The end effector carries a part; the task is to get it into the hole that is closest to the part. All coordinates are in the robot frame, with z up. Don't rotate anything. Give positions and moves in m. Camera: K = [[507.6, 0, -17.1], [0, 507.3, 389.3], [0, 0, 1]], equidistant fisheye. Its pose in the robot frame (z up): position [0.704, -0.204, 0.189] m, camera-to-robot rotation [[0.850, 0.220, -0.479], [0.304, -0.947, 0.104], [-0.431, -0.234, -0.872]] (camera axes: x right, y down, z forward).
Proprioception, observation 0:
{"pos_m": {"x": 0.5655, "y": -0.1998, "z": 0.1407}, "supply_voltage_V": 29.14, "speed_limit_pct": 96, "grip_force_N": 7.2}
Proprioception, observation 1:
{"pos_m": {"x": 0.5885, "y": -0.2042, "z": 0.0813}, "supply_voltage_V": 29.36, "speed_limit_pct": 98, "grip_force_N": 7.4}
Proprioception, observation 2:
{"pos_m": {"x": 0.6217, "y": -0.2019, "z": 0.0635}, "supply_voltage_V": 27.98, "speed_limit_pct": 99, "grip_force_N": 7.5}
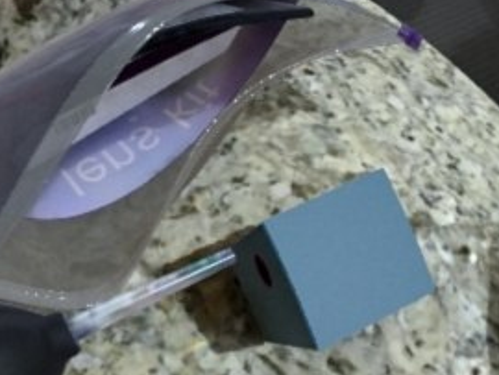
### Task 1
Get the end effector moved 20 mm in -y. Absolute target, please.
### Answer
{"x": 0.6217, "y": -0.2219, "z": 0.0635}
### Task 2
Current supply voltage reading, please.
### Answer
27.98 V
